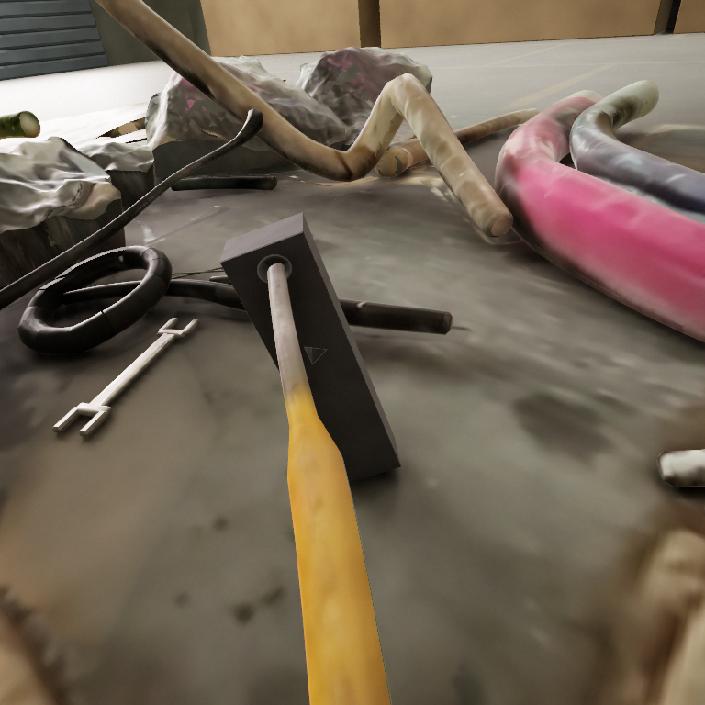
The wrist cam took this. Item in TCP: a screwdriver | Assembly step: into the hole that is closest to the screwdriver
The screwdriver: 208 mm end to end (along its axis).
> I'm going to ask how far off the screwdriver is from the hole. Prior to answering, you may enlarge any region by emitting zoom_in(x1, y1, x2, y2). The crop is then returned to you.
zoom_in(240, 210, 340, 310)
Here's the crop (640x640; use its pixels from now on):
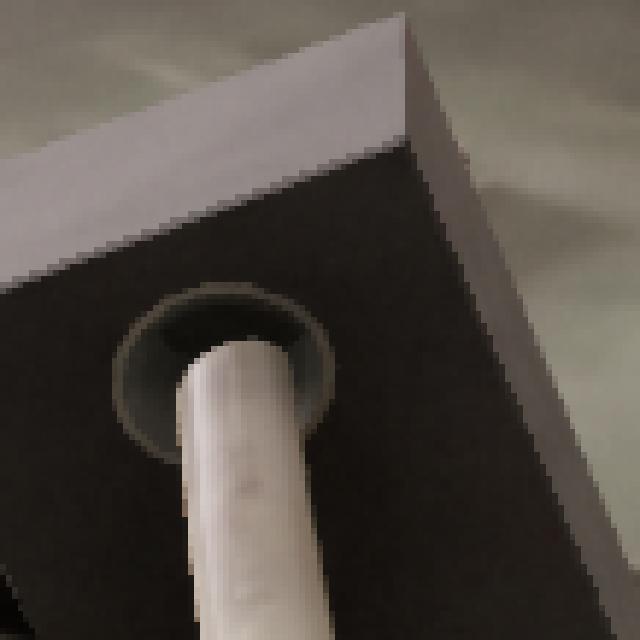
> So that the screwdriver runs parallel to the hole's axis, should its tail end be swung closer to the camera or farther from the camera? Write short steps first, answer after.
Leading end at x=233, y=375
10 mm back along its center line: x=254, y=512
If it were straight, that would be at x=223, y=481
The difference has a component of 29.8 px farther from the camera
At about 22.78 px/mm, that's 29.8 / 22.78 = 1.3 mm
Its tail end leans asin(1.3 / 10) = 7° that way, so its leading end points closer to the camera
Answer: Closer
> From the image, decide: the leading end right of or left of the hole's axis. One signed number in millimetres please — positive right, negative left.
0.4
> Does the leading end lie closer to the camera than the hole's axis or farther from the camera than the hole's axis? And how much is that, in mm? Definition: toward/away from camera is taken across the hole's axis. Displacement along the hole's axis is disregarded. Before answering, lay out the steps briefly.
Leading end at x=233, y=375, hole at x=223, y=380
Gap along the axis ≈ 3.8 mm
Pushed straight in, it lands at x=236, y=338
Its miss has a component of 42.7 px closer to the camera
Scale that way ≈ 21.4 px/mm
Offset = 42.7 / 21.4 = 2.0 mm
Answer: Closer, 2.0 mm
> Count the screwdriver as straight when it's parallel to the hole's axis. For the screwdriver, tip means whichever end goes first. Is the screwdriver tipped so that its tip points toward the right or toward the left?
Its tip points toward the left.
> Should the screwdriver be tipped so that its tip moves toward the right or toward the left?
Its tip should move toward the right.
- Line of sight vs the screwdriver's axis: 33°
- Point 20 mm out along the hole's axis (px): x=201, y=600
